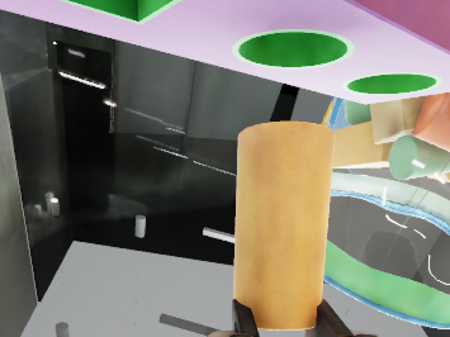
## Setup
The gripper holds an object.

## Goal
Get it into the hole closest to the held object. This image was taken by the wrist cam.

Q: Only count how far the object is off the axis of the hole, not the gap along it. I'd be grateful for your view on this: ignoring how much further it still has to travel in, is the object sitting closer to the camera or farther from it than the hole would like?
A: closer
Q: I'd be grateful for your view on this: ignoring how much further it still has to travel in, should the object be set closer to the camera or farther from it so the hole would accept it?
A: farther
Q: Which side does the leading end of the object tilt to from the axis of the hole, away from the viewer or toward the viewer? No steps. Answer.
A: Away
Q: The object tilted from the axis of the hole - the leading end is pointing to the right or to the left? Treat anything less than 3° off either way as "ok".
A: ok
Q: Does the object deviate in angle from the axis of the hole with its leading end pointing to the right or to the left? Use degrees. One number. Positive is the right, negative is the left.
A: -2
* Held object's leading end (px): [286, 135]
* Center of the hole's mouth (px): [292, 51]
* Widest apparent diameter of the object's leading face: 97 px
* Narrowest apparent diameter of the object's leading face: 27 px
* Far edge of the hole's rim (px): [290, 67]
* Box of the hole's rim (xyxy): [238, 32, 347, 67]
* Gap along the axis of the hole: 0.029 m
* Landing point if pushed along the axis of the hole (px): [292, 48]
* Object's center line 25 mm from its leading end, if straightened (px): [280, 202]
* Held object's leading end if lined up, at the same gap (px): [285, 136]
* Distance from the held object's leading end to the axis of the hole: 0.004 m
